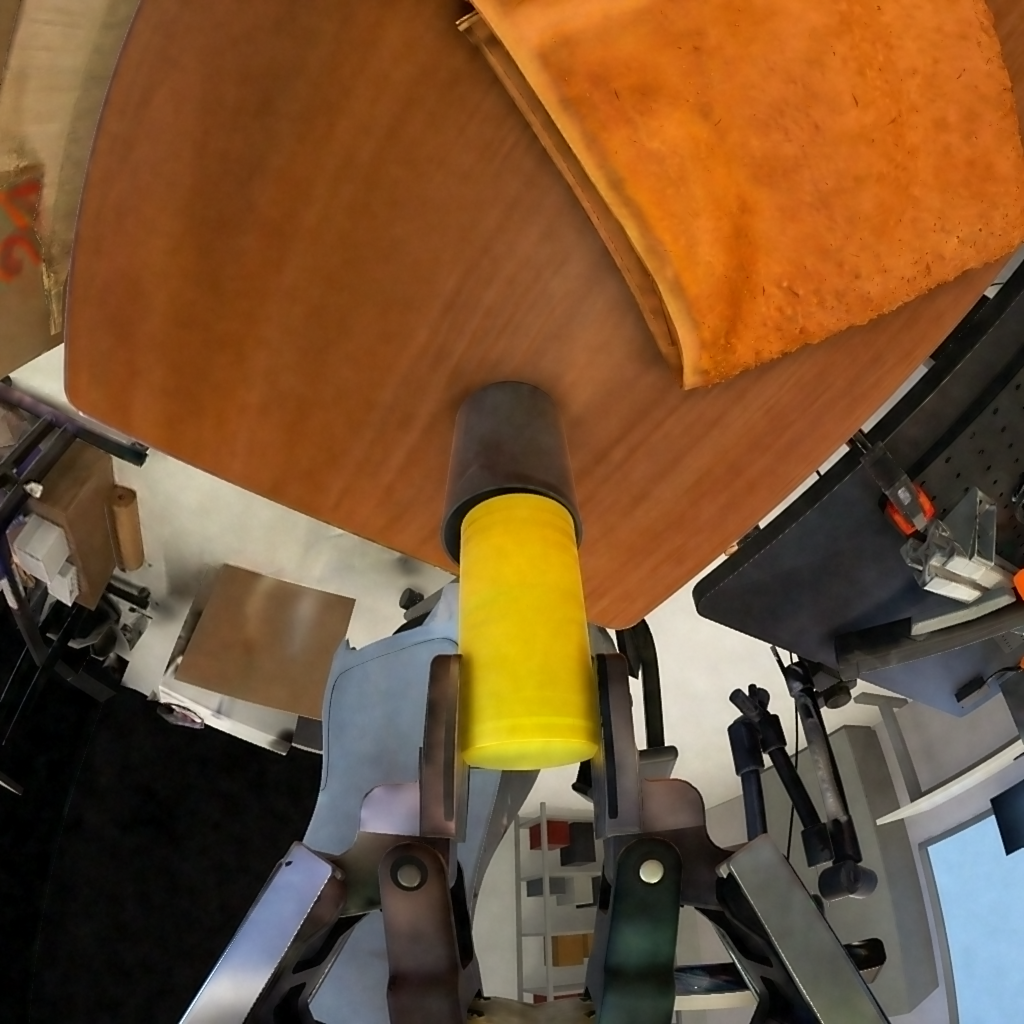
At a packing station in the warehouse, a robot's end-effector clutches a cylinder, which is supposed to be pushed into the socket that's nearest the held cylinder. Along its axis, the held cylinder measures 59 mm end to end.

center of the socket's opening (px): [511, 538]
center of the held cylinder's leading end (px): [517, 529]
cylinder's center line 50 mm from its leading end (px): [527, 715]
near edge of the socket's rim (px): [509, 487]
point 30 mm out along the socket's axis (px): [513, 619]
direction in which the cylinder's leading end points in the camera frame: [-0.04, -0.77, 0.63]
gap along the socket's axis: 14.3 mm
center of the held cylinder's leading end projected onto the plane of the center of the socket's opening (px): [516, 494]
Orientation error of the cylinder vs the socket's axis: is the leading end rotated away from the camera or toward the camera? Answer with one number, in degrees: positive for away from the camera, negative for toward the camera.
-8
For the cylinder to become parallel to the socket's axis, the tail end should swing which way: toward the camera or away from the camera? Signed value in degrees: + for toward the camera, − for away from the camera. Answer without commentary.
+8
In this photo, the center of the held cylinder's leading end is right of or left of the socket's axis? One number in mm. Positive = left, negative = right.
-1.7
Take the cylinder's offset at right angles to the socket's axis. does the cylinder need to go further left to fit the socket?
yes
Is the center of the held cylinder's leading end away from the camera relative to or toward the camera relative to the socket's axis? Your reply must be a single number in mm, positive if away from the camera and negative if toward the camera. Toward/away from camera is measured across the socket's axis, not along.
-18.1
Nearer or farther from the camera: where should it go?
farther
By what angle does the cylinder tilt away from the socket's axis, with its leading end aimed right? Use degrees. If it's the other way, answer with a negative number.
-1
